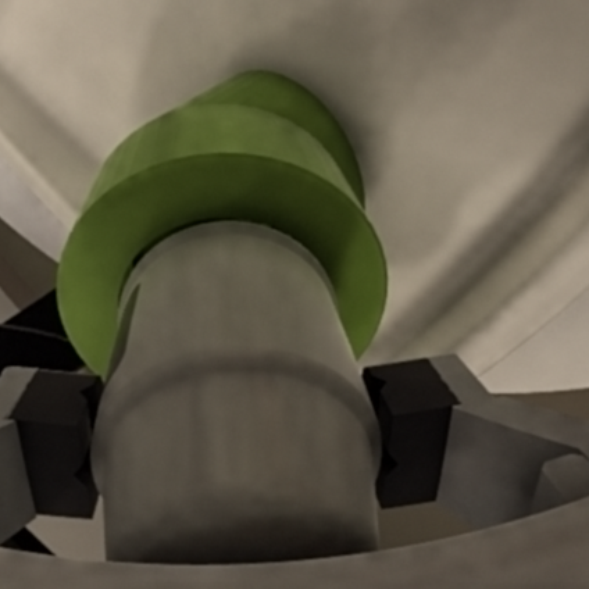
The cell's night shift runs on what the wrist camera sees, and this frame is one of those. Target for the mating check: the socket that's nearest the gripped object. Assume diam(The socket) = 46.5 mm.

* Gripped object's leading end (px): [228, 322]
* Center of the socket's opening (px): [223, 309]
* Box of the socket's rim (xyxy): [118, 217, 327, 384]
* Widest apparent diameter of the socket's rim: 209 px
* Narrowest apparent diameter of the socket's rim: 165 px
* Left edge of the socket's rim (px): [119, 312]
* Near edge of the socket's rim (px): [218, 217]
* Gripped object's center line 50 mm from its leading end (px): [237, 471]
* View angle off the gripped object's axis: 25°
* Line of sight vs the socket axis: 36°
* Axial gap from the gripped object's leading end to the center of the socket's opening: 7 mm
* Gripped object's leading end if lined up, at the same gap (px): [224, 327]
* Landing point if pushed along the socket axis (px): [227, 304]
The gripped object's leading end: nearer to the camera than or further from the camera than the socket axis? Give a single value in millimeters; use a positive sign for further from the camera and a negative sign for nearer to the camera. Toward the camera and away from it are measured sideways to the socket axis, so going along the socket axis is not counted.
-1
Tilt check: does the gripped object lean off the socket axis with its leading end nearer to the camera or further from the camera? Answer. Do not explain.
Further
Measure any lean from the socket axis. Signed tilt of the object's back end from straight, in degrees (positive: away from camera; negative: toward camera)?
-12°
